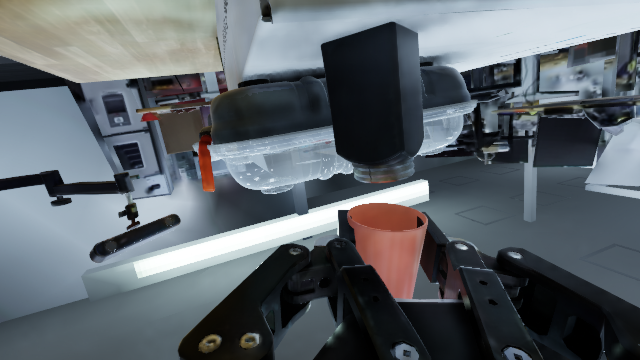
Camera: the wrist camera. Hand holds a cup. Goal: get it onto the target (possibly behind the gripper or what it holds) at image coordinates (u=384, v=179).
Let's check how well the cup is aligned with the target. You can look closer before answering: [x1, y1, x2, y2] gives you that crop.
[300, 150, 450, 300]
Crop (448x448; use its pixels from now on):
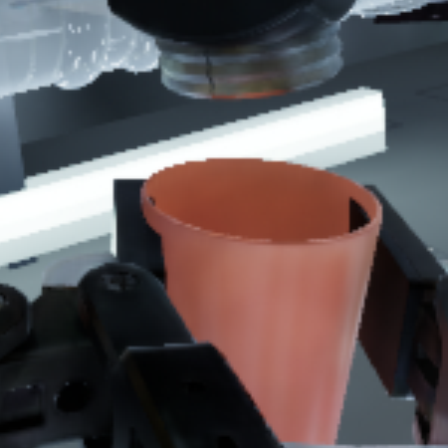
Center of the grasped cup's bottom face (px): [258, 192]
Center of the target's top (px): [253, 89]
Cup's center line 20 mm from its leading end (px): [253, 298]
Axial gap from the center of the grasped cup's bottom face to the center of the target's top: 16.9 mm
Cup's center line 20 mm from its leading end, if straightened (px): [269, 298]
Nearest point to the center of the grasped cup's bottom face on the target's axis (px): [262, 181]
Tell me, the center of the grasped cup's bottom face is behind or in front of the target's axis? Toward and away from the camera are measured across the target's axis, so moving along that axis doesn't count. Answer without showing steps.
In front
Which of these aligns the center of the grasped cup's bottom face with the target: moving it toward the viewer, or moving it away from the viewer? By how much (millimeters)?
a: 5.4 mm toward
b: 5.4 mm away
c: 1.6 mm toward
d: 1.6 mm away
b
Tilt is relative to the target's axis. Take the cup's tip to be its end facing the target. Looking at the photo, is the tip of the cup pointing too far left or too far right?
It's pointing too far right.
